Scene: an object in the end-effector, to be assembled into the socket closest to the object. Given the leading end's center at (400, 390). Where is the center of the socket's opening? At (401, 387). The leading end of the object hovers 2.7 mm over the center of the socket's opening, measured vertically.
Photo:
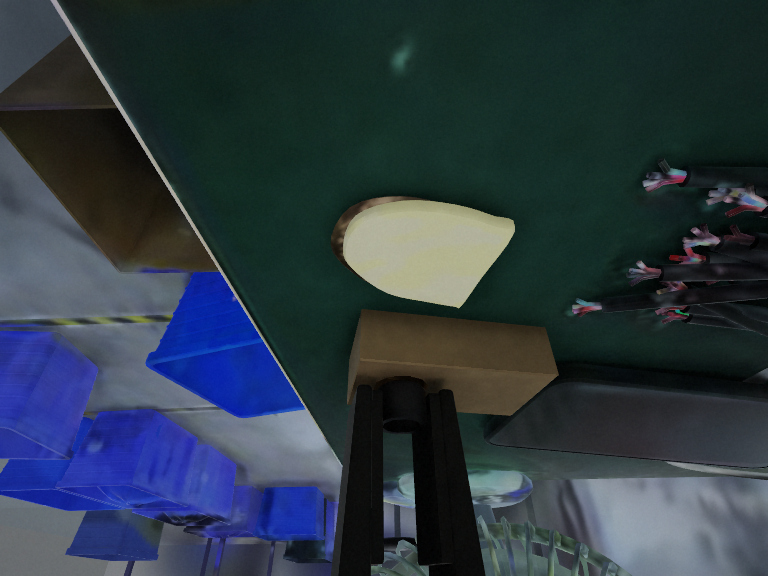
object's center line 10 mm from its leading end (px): (401, 423)
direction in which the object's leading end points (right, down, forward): [-0.02, -0.79, 0.61]
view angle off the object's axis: 66 degrees
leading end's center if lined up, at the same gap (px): (401, 395)
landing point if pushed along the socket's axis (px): (400, 382)
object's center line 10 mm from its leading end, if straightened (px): (401, 423)
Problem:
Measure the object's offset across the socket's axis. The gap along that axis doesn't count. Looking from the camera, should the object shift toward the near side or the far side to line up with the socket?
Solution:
Far side
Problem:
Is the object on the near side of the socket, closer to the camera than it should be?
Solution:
Yes
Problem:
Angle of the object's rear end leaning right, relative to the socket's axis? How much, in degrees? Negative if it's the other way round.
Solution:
1
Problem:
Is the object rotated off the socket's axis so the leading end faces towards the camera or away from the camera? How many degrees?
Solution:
0 degrees
